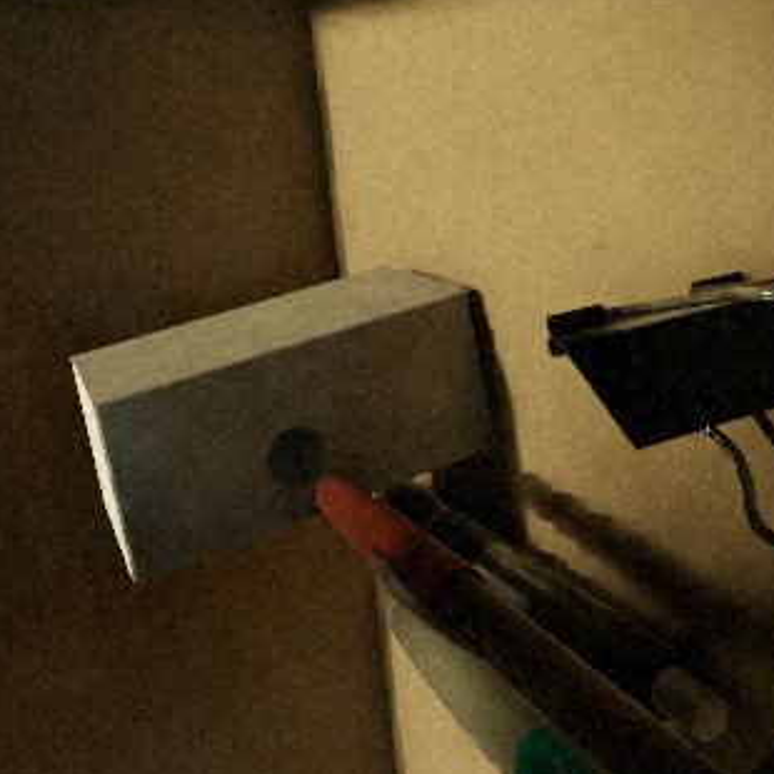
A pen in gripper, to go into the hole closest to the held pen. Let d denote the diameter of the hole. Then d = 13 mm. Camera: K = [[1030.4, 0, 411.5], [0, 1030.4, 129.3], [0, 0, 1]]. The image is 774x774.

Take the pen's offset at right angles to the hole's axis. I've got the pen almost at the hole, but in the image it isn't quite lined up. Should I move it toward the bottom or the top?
top
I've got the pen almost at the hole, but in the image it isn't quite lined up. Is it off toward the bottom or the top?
bottom
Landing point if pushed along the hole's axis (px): [323, 484]
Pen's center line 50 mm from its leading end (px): [444, 587]
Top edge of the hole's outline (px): [296, 427]
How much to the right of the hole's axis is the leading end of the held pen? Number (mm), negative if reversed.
6.1
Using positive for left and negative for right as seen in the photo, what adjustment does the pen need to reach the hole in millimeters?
+6.1 mm
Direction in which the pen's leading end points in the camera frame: [-0.44, 0.00, 0.90]
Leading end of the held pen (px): [332, 492]
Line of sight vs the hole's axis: 24°
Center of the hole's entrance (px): [296, 458]
